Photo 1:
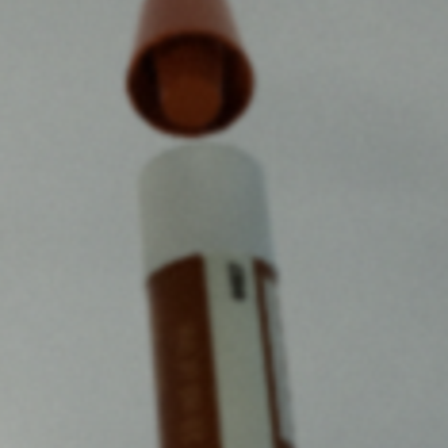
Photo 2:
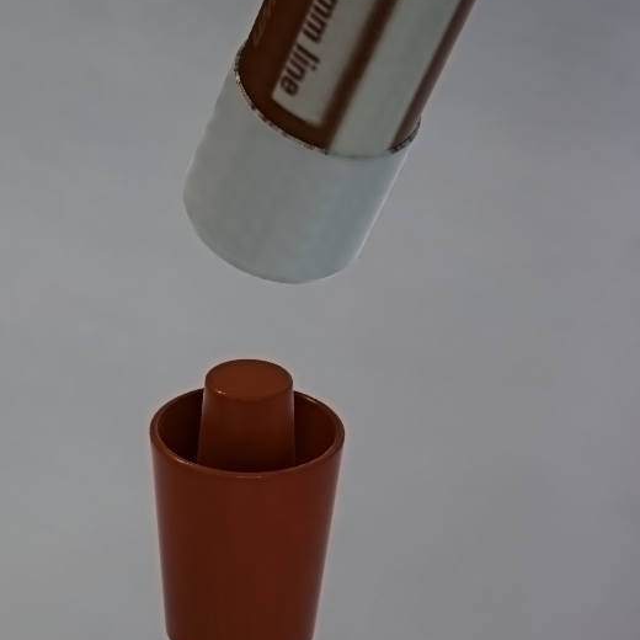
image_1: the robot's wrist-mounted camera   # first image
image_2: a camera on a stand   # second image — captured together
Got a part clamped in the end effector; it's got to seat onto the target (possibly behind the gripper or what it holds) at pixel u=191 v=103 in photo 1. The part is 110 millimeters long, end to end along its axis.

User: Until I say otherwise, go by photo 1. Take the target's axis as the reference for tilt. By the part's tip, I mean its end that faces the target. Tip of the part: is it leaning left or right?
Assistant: Left.
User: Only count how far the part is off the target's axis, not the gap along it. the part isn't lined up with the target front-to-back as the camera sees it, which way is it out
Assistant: back, away from the camera
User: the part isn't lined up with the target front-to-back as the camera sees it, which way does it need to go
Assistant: forward, toward the camera
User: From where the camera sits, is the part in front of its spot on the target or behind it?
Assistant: behind
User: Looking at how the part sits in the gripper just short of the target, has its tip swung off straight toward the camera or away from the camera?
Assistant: Its tip has swung 24° toward the camera.
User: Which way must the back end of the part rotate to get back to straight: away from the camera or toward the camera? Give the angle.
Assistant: Toward the camera, 24°
